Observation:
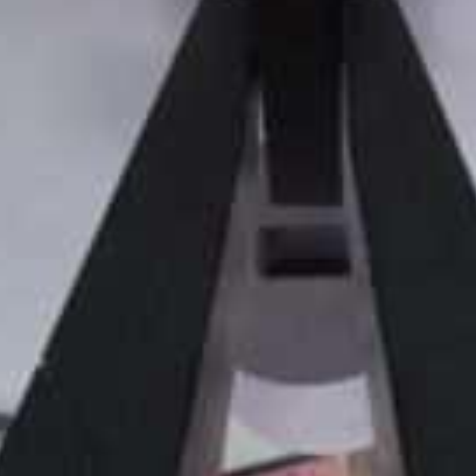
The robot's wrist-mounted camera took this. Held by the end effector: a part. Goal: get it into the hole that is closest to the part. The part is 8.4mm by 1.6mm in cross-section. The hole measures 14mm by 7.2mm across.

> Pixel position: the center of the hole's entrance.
(309, 250)
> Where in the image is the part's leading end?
(306, 200)
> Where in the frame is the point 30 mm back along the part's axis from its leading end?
(304, 62)
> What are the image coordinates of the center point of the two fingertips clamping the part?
(288, 4)
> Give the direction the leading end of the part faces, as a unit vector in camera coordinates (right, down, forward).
[0.00, 0.59, 0.81]
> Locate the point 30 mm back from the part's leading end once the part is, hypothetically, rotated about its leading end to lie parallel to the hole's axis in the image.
(282, 59)
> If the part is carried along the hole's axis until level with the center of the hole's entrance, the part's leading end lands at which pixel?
(320, 282)
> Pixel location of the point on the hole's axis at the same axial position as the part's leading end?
(293, 166)
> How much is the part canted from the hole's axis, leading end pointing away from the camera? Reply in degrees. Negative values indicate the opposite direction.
1
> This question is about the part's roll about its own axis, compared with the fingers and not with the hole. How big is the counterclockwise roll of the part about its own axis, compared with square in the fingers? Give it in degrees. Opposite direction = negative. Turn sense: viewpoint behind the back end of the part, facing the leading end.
-2
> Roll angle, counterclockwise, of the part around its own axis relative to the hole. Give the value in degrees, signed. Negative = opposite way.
-3
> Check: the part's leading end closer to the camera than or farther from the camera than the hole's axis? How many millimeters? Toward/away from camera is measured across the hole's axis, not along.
Closer, 4.5 mm
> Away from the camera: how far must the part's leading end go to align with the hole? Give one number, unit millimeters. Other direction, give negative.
4.5
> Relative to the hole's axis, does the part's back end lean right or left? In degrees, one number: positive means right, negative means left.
4
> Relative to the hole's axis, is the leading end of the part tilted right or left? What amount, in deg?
Left, 4°
